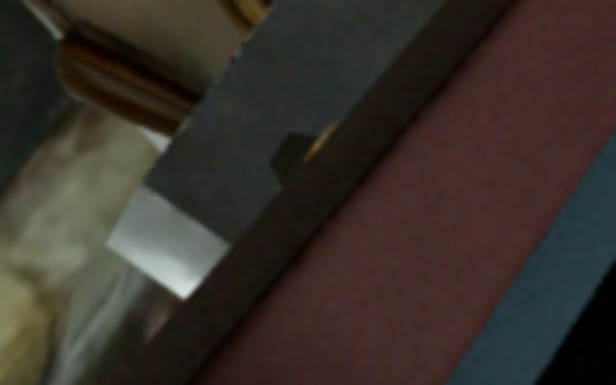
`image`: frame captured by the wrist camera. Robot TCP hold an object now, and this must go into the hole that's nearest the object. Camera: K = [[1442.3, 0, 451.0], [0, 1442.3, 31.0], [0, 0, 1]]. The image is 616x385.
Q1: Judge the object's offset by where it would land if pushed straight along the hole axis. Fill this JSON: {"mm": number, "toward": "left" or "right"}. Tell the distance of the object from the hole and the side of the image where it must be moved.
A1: {"mm": 0.7, "toward": "right"}

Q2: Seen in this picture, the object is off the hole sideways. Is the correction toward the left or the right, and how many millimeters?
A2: Toward the right, 0.7 mm
